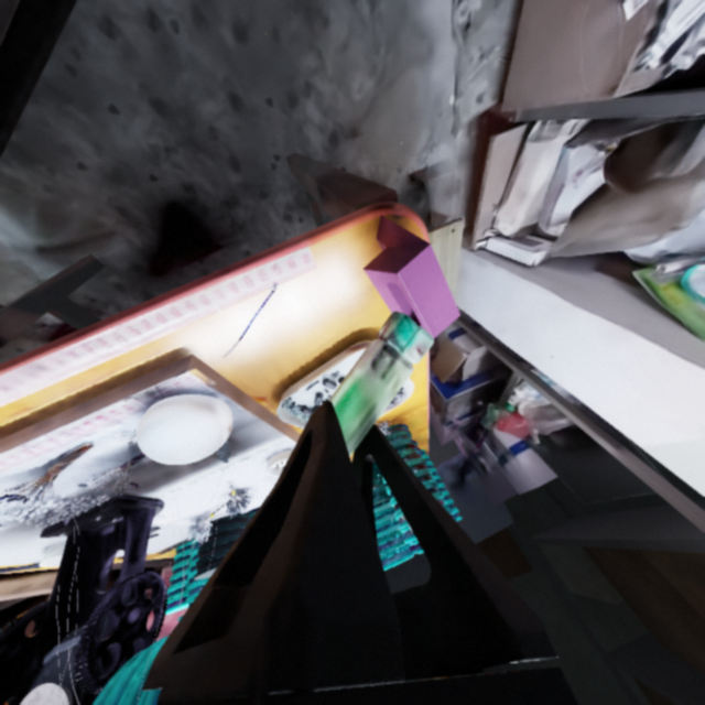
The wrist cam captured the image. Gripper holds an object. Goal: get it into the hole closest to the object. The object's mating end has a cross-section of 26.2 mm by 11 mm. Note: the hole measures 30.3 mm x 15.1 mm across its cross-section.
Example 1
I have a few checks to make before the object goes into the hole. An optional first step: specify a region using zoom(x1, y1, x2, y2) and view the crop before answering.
zoom(280, 230, 520, 470)
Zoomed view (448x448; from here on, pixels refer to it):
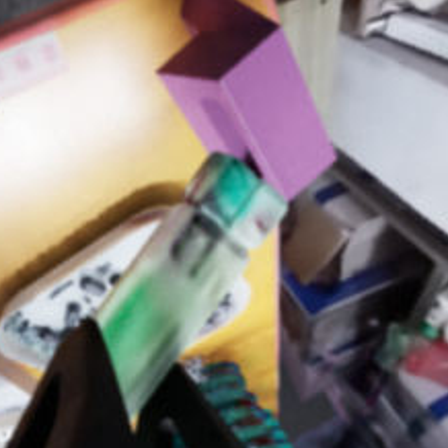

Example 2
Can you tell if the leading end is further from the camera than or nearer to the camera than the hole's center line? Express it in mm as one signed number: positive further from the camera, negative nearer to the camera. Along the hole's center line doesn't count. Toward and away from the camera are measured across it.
-12.4

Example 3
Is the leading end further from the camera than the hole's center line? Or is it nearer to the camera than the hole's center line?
Nearer

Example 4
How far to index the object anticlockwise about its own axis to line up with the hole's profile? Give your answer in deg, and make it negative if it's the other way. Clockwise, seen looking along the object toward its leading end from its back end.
-2

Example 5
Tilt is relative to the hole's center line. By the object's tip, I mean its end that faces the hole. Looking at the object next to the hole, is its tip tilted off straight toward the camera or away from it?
Its tip is tilted off toward the camera.

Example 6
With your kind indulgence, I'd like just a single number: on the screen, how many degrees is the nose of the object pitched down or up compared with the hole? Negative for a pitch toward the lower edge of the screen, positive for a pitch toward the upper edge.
+13°

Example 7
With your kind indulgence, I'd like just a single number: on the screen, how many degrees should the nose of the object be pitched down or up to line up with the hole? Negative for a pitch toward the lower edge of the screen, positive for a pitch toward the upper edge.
-13°
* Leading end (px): [256, 175]
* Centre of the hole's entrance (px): [231, 139]
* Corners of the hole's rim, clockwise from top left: [195, 96], [221, 102], [267, 182], [239, 169]
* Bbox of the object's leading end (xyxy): [220, 146, 289, 202]
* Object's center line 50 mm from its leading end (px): [147, 323]
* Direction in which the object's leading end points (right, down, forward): [0.58, -0.81, -0.06]
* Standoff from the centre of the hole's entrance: 5.5 mm
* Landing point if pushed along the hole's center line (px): [271, 161]
